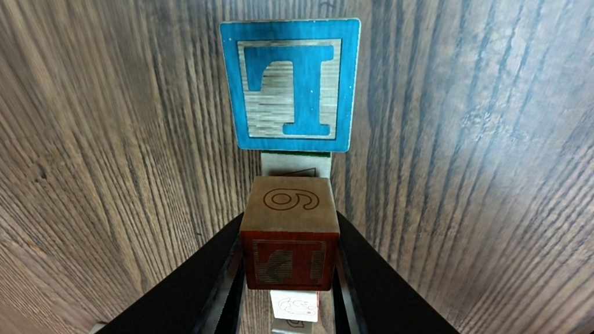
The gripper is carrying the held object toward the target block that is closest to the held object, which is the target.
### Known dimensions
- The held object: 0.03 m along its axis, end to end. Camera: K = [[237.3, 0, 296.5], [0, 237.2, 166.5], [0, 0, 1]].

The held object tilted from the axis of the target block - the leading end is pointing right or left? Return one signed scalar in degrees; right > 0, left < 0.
-7
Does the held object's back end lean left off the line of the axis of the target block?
no
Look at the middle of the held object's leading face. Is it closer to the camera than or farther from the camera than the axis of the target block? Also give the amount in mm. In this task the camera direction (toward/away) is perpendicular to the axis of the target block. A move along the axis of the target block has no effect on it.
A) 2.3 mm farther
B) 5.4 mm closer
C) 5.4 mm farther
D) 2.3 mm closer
C
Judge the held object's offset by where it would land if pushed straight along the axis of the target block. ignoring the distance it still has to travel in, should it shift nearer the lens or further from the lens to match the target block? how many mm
nearer the lens, 5.4 mm
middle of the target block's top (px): [294, 184]
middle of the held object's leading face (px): [291, 204]
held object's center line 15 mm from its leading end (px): [290, 230]
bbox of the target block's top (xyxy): [259, 152, 331, 214]
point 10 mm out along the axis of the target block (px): [291, 198]
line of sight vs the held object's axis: 40°
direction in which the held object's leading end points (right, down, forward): [0.01, -0.51, 0.86]
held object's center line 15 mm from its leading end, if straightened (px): [286, 229]
